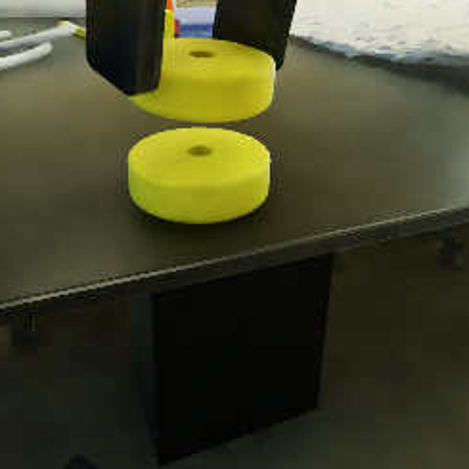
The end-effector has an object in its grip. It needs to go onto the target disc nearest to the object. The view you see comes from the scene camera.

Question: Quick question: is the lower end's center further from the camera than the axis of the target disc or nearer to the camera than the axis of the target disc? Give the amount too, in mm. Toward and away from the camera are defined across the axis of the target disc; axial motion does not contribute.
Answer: Further, 2.9 mm

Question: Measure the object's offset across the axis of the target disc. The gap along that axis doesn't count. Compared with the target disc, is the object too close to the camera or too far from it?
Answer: Too far

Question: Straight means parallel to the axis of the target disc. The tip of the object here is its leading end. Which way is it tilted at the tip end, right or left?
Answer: left

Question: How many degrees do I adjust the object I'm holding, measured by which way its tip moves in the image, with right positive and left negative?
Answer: 3°

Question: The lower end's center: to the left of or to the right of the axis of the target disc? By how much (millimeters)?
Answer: 0.0 mm

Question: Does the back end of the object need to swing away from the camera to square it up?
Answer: Yes
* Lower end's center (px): (199, 95)
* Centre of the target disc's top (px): (199, 150)
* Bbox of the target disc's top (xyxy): [128, 126, 270, 182]
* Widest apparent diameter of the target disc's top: 142 px
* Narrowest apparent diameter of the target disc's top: 56 px
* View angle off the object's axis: 70°
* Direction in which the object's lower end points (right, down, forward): [-0.07, 0.92, 0.38]
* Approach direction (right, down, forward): [-0.02, 0.95, 0.32]
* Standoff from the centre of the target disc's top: 13.7 mm
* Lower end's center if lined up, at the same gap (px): (199, 99)
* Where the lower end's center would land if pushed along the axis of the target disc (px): (199, 146)
